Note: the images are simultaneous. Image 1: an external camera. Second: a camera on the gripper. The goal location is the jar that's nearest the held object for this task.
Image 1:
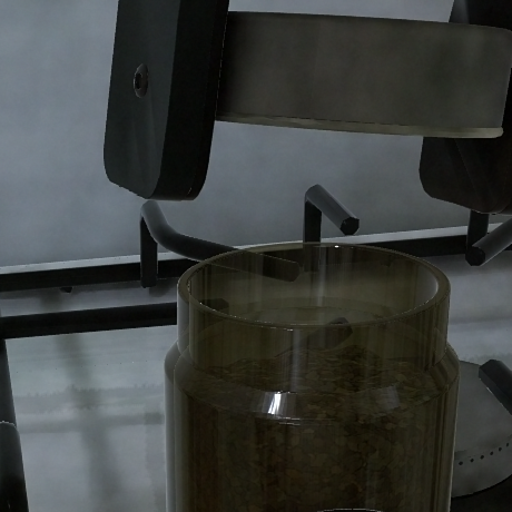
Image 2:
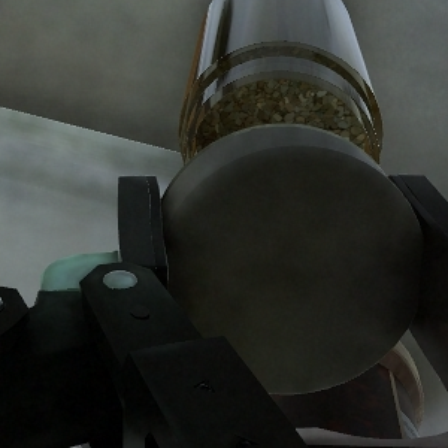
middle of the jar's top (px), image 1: (310, 281)
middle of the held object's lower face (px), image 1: (327, 123)
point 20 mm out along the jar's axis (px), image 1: (314, 147)
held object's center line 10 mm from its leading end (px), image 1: (337, 48)
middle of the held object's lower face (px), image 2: (276, 243)
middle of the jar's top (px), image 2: (279, 162)
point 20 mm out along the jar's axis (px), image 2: (280, 208)
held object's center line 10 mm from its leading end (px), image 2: (288, 267)
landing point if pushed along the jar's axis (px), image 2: (275, 183)
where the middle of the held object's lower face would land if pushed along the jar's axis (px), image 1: (321, 291)
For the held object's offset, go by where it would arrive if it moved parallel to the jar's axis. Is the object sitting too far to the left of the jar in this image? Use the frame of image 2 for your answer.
Yes
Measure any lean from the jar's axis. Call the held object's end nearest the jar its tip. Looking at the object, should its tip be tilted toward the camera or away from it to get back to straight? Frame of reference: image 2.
toward
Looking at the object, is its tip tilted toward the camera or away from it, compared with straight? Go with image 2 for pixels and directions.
away
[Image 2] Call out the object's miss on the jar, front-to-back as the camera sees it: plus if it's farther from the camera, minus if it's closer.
+5 mm
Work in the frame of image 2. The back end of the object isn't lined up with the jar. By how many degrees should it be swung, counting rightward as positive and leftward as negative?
-11°
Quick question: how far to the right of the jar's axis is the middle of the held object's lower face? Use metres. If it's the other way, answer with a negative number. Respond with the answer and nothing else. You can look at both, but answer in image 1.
0.002
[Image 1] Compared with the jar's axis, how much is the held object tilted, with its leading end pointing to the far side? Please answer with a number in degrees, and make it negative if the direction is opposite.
-11
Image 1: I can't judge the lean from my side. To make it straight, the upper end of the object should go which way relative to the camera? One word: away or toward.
toward
